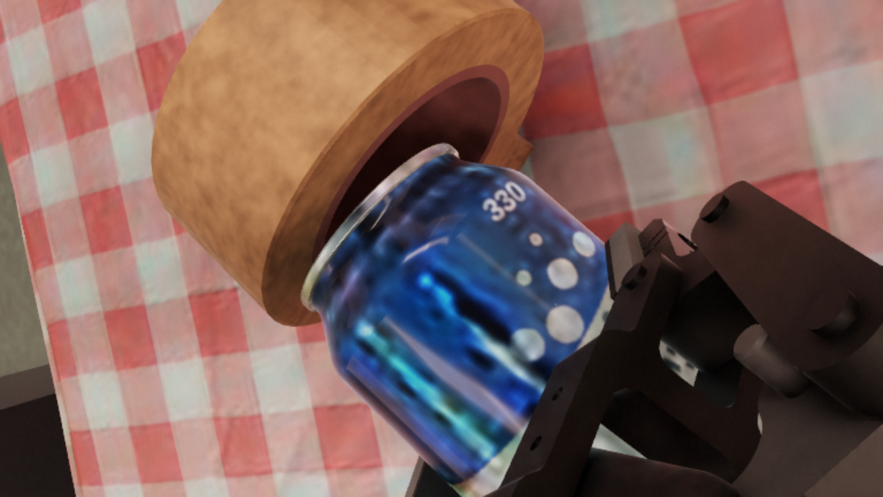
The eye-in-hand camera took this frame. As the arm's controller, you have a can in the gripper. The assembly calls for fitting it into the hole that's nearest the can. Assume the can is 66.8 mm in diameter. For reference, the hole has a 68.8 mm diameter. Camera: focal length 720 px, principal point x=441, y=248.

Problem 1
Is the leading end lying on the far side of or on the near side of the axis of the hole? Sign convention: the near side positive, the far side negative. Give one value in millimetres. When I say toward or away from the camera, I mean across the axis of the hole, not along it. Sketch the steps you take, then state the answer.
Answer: Leading end at x=378, y=225, hole at x=417, y=183
Gap along the axis ≈ 6.6 mm
Pushed straight in, it lands at x=360, y=209
Its miss has a component of 24.7 px to the near side
Scale that way ≈ 1.39 px/mm
Offset = 24.7 / 1.39 = 17.8 mm
Answer: 17.8
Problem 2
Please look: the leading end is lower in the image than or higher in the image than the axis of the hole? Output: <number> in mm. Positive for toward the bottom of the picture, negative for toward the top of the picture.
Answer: 15.1
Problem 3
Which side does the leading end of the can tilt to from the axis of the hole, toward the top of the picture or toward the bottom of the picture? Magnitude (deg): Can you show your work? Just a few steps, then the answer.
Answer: Leading end at x=378, y=225
50 mm back along its center line: x=528, y=362
If it were straight, that would be at x=528, y=361
The difference has a component of 2.2 px toward the bottom of the picture
At about 4.22 px/mm, that's 2.2 / 4.22 = 0.5 mm
Its back end leans asin(0.5 / 50) = 1° that way, so its leading end points toward the top of the picture
Answer: up, 1°
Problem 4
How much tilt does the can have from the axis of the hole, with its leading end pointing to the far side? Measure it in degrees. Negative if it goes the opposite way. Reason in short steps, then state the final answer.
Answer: If it were straight, the can would be seen about 69° from end-on
It's seen about 76° from end-on
Its back end leans 76 - 69 = 7° to the far side, so its leading end points to the near side
Answer: -7
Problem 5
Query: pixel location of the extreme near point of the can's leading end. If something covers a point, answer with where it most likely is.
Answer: x=352, y=209
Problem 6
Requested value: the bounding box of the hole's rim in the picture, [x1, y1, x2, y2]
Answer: [323, 78, 500, 277]
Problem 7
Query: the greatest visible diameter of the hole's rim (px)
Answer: 251 px
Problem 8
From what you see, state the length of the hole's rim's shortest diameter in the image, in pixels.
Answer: 90 px
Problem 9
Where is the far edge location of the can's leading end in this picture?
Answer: x=398, y=237
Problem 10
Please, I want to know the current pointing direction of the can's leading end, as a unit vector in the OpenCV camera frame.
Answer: [-0.73, -0.66, 0.15]
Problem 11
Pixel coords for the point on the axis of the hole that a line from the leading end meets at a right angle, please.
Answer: x=434, y=197
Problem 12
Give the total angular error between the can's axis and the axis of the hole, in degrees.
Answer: 7°
